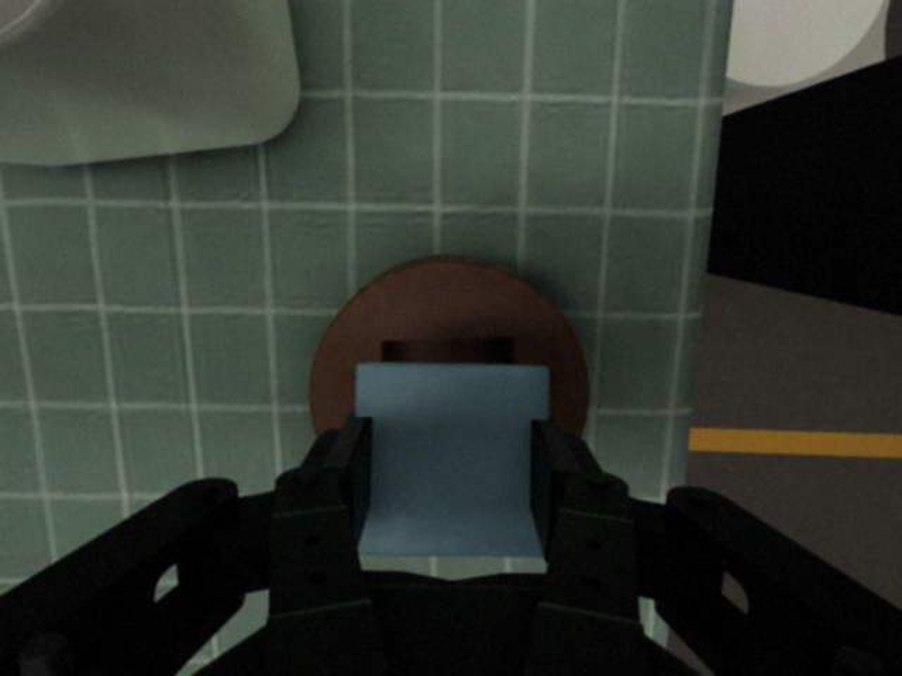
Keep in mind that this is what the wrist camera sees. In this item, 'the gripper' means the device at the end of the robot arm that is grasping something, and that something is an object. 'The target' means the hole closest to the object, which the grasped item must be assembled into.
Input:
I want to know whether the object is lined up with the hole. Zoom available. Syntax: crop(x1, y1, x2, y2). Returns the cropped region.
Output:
crop(290, 290, 650, 650)
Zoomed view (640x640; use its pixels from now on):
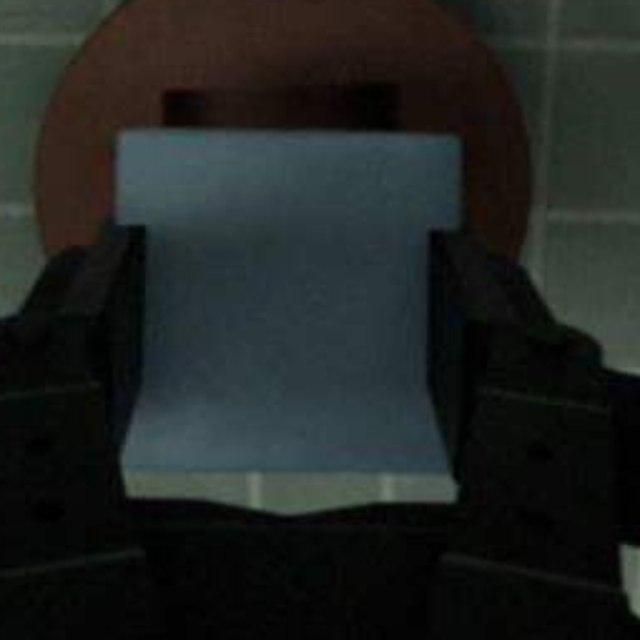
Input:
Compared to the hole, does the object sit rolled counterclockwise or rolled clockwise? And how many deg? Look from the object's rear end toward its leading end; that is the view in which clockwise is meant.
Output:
clockwise, 3.0 degrees
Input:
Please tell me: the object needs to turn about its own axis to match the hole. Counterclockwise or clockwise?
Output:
counterclockwise
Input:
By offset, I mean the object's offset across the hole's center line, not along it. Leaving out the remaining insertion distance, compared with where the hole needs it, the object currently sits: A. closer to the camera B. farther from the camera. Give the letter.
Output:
A
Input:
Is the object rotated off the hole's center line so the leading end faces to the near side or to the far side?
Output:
far side
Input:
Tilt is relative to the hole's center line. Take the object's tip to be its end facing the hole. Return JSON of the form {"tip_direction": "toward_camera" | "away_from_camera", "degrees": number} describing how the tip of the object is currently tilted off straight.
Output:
{"tip_direction": "away_from_camera", "degrees": 14.7}
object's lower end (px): (283, 257)
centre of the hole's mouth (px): (283, 196)
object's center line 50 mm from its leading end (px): (286, 300)
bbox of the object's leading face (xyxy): [151, 128, 414, 386]
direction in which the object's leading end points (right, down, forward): [-0.01, 0.04, 1.00]
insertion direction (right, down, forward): [-0.02, -0.21, 0.98]
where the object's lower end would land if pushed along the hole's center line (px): (280, 189)
